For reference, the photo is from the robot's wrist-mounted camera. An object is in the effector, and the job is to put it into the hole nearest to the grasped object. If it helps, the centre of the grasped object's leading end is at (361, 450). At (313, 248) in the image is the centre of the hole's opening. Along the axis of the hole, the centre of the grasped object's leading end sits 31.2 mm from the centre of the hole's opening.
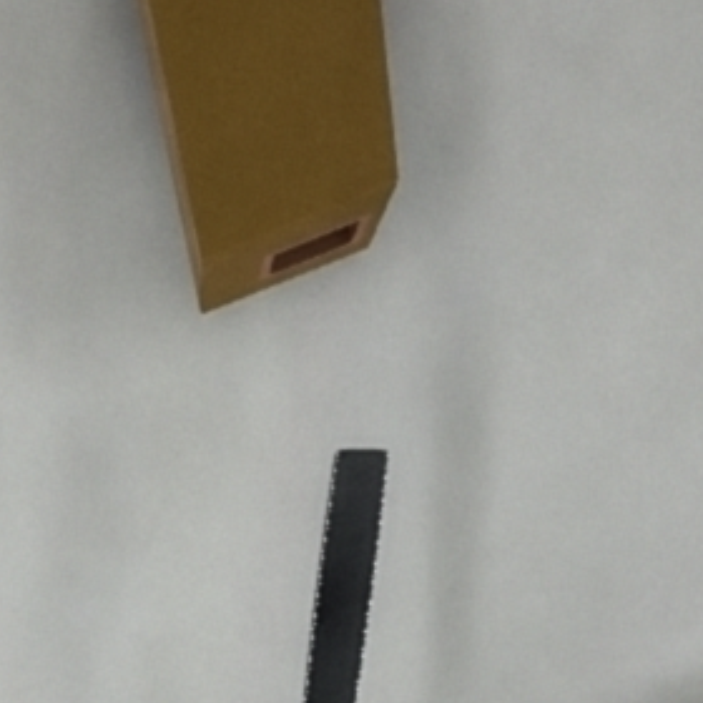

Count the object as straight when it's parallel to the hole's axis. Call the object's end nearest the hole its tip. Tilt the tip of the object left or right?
Left
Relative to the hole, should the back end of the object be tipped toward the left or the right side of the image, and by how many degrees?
Toward the right side, 18 degrees
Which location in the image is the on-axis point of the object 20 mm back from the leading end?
(346, 569)
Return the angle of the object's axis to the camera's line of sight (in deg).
81
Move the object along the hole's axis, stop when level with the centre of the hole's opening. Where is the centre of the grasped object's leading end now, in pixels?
(332, 237)
